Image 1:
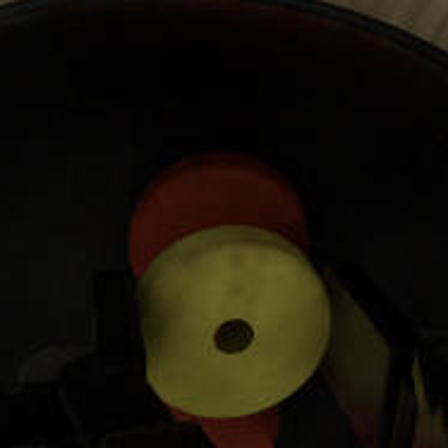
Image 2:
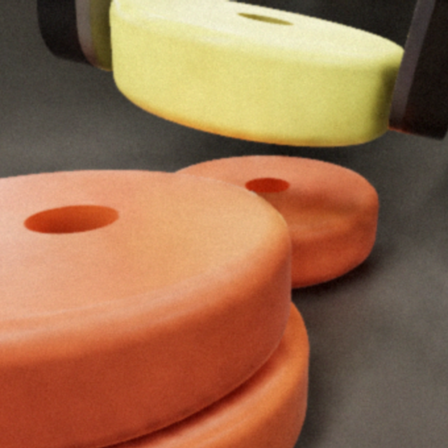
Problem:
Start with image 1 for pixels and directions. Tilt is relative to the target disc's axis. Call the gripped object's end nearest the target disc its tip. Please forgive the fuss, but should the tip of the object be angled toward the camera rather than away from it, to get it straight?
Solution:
No
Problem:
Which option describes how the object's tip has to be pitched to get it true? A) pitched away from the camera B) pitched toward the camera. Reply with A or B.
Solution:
A
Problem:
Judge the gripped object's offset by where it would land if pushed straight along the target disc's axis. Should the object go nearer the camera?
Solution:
Yes
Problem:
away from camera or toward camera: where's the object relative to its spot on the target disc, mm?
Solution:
away from camera, 7 mm
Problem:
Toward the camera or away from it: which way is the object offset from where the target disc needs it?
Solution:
Away
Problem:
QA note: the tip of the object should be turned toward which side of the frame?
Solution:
Right
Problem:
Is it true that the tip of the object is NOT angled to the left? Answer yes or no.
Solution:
no
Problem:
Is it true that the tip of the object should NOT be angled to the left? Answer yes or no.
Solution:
yes
